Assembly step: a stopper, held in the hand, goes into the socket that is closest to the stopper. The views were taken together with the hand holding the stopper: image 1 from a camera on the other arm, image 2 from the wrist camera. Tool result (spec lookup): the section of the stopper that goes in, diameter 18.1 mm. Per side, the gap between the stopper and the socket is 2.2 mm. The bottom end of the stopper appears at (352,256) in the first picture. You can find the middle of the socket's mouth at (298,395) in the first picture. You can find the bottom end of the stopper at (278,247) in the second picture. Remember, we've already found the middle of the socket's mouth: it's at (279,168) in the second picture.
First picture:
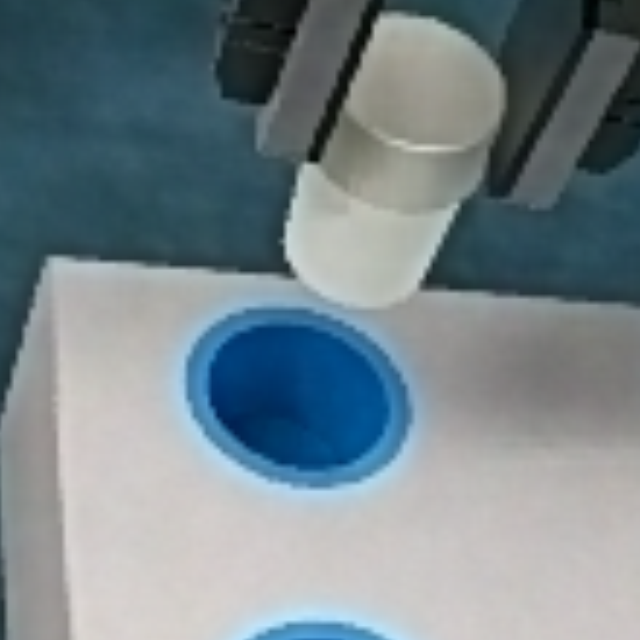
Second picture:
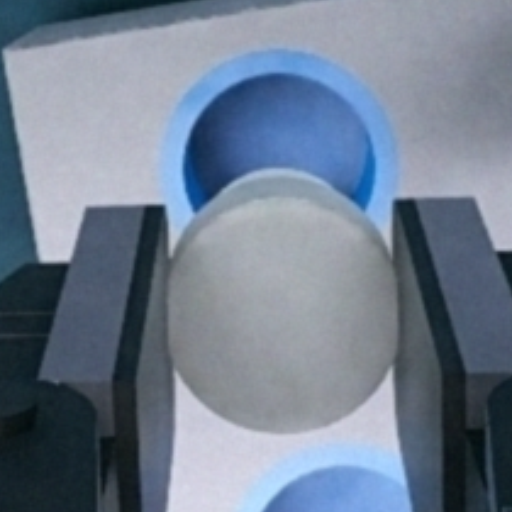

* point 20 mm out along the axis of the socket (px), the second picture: (280,198)
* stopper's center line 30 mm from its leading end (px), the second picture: (282,317)
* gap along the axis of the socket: 29.6 mm
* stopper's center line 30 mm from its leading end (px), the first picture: (418,78)
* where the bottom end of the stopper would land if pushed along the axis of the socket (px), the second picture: (277,196)
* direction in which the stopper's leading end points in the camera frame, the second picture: [0.02, -0.06, 1.00]
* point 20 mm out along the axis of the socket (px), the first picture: (336,289)
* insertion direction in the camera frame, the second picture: [0.02, -0.06, 1.00]
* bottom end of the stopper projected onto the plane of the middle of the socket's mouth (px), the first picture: (294,415)
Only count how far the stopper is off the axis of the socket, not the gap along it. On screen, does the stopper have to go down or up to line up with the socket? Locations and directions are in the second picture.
Up
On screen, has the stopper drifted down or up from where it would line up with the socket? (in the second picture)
Down
